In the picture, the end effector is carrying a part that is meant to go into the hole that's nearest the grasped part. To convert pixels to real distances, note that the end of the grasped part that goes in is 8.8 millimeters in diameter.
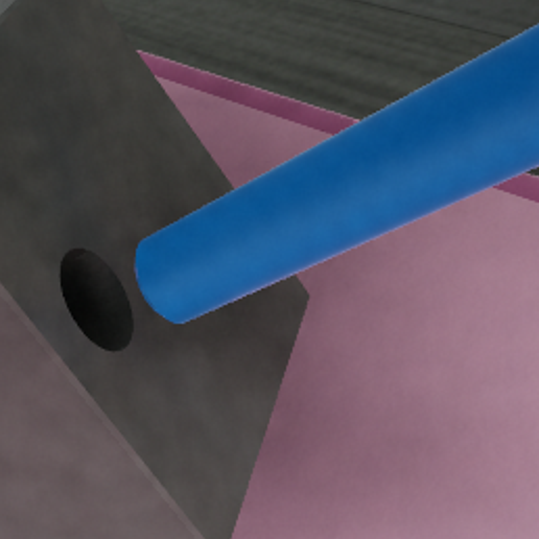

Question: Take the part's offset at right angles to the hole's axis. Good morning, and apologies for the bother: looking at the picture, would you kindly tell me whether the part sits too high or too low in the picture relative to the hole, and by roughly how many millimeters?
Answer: Too low, by 1.2 mm
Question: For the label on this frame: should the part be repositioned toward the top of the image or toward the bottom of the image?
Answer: Top
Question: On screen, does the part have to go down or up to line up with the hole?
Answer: Up
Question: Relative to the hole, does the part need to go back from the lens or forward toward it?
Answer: Forward toward the lens, 0.9 mm.
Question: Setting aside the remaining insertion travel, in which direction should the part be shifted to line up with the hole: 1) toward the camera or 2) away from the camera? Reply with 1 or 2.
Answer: 1
